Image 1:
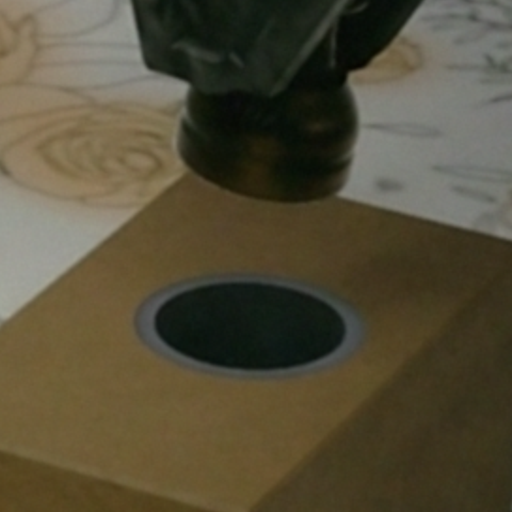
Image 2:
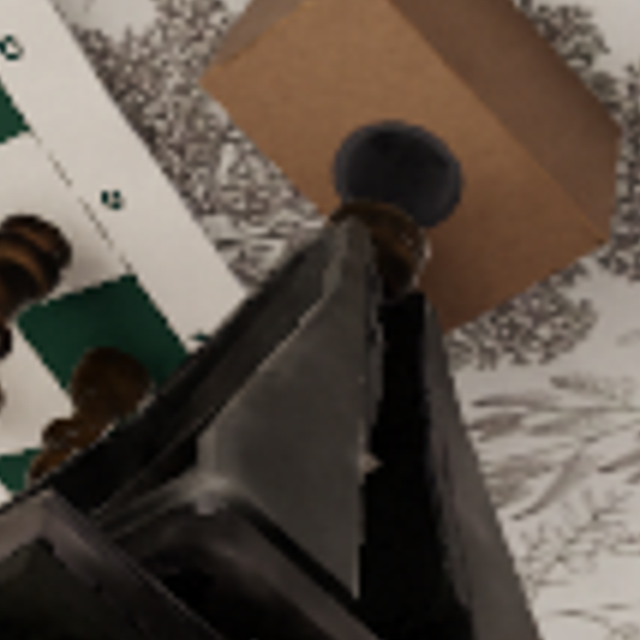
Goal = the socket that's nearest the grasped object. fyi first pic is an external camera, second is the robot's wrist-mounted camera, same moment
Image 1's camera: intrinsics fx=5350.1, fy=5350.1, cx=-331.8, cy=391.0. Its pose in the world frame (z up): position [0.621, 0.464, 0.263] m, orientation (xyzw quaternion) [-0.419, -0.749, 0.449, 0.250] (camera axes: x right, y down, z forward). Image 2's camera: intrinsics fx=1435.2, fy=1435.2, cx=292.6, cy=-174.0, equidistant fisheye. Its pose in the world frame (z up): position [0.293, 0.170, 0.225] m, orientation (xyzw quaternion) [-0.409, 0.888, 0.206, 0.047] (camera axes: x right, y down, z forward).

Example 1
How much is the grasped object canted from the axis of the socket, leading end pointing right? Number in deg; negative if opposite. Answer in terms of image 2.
2
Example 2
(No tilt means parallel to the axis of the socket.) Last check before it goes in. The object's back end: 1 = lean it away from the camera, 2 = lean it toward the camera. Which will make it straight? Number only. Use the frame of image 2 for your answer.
2
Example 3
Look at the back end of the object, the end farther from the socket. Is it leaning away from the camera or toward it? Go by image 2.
Away
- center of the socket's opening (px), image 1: (249, 325)
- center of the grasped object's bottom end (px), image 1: (261, 161)
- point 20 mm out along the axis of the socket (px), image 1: (260, 128)
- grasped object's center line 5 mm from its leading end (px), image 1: (272, 113)
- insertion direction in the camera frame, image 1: [0.00, 0.88, 0.47]
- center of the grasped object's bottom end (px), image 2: (375, 239)
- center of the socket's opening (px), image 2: (397, 178)
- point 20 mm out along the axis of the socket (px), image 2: (371, 251)
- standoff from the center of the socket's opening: 16.6 mm
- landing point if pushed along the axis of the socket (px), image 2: (397, 179)
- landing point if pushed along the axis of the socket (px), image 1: (251, 325)
